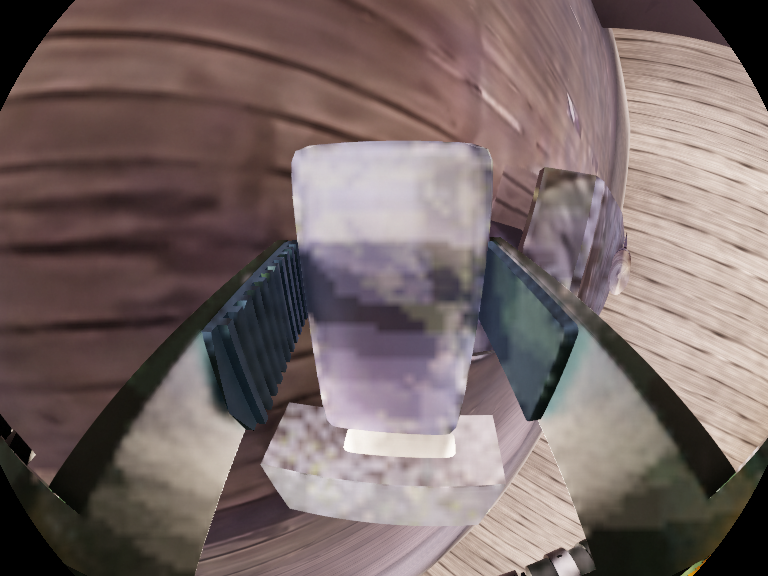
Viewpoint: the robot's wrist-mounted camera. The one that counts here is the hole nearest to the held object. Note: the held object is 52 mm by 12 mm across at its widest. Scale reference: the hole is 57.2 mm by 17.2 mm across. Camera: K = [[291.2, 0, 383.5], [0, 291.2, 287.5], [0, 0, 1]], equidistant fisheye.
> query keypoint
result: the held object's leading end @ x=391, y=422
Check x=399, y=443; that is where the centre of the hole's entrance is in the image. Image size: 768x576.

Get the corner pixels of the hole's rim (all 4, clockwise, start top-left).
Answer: x=348, y=426, x=454, y=431, x=456, y=458, x=342, y=451
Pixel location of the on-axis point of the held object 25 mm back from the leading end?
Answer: x=391, y=378
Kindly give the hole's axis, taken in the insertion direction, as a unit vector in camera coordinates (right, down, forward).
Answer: [0.02, 0.91, 0.42]
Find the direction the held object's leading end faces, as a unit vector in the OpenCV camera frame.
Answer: [0.01, 0.91, 0.41]
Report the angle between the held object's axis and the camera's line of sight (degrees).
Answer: 39
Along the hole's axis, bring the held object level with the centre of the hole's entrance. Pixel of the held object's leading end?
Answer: x=391, y=464
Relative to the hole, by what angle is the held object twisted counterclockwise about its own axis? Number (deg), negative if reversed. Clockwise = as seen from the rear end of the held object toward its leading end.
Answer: -1
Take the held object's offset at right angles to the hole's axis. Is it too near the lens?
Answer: Yes
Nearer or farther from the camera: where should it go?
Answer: farther
